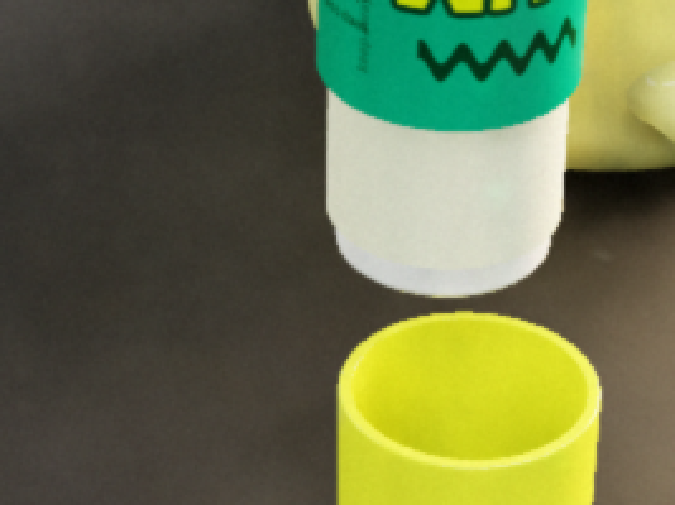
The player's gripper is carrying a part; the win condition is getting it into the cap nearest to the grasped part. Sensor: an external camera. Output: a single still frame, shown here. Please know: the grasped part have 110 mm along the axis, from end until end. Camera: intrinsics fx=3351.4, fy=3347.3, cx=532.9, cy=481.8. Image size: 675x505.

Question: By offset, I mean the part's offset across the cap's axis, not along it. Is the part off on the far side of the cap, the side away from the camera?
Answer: Yes
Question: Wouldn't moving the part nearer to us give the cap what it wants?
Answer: Yes
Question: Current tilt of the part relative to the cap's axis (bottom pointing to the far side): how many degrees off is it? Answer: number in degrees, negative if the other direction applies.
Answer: -0.8
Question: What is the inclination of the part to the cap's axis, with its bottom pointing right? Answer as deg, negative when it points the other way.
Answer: -0.1
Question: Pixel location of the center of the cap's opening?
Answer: (469, 387)
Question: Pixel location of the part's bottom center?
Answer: (442, 240)
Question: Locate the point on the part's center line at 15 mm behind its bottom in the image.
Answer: (447, 129)
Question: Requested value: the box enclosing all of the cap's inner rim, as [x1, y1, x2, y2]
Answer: [352, 319, 586, 458]
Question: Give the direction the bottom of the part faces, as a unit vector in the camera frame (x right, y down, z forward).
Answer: [-0.05, 0.80, 0.60]
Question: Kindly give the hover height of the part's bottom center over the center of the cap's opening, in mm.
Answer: 15.3
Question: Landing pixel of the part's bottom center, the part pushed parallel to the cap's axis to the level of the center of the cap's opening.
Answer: (438, 347)
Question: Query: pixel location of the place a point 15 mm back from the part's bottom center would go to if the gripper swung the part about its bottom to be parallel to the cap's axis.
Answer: (446, 130)
